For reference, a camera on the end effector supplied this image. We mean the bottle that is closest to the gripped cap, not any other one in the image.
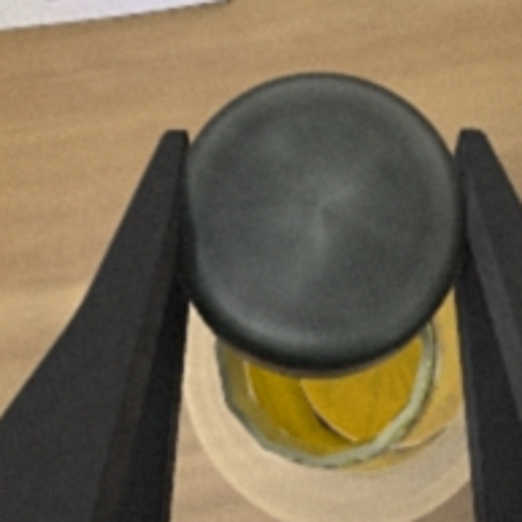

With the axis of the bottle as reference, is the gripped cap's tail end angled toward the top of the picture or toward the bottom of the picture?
Up
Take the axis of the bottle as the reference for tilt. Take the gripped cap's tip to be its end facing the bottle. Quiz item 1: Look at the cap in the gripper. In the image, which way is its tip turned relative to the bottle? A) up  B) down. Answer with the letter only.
B
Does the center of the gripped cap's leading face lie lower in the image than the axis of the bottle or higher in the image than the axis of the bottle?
Higher
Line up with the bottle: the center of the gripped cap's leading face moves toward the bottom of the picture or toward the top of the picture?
Down
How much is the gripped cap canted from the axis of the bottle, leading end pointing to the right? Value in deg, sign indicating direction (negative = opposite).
-7
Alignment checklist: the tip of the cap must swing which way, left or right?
right
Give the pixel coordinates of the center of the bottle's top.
[321, 346]
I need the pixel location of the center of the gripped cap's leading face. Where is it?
[318, 233]
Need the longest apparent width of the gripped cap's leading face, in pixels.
278 px
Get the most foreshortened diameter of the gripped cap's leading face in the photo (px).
274 px
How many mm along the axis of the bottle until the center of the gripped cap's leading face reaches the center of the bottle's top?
Unclear when looking along the axis: roughly 15 to 32 mm. A side view would settle it.
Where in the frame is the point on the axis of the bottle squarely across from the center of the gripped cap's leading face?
[307, 347]
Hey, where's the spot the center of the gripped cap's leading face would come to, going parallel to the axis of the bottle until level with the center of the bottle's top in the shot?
[331, 245]
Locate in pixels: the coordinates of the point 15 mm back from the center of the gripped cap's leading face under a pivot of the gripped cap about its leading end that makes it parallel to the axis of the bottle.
[304, 221]
